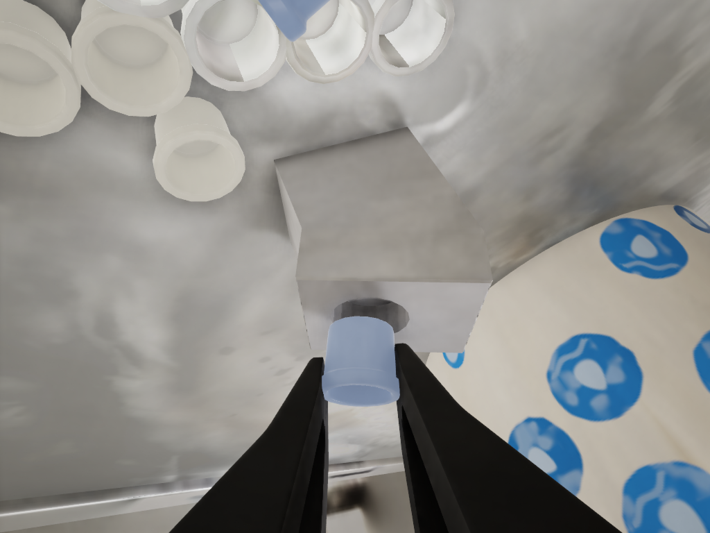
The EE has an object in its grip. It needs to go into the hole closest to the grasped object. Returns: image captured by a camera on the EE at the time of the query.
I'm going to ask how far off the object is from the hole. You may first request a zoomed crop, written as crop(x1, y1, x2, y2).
crop(270, 270, 450, 450)
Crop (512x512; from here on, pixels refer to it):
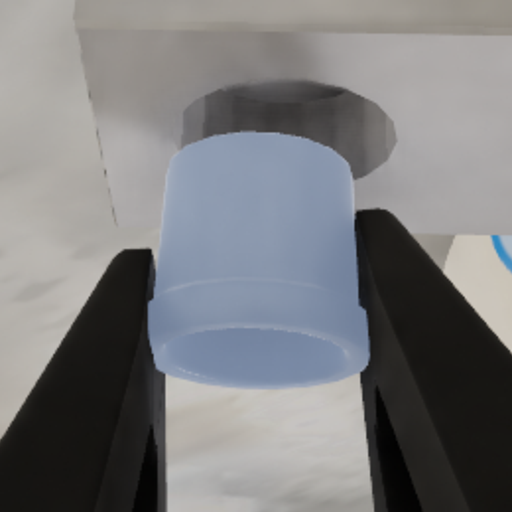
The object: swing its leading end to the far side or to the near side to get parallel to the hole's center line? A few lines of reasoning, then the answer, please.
If it were straight, the object would be seen about 62° from end-on
It's seen about 66° from end-on
Its tail end leans 66 - 62 = 4° to the far side, so its leading end points to the near side
=> far side
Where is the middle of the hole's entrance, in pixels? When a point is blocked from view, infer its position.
(284, 139)
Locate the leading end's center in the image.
(259, 170)
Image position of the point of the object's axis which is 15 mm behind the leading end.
(254, 334)
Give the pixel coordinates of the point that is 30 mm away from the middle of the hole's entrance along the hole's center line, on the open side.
(280, 476)
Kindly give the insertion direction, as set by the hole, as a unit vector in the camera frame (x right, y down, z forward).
[0.03, -0.81, 0.59]
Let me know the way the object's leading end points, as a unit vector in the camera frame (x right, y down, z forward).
[0.03, -0.84, 0.54]
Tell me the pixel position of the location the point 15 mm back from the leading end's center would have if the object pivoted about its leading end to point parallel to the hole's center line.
(255, 330)
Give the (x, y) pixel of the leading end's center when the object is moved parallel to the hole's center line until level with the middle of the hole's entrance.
(260, 138)
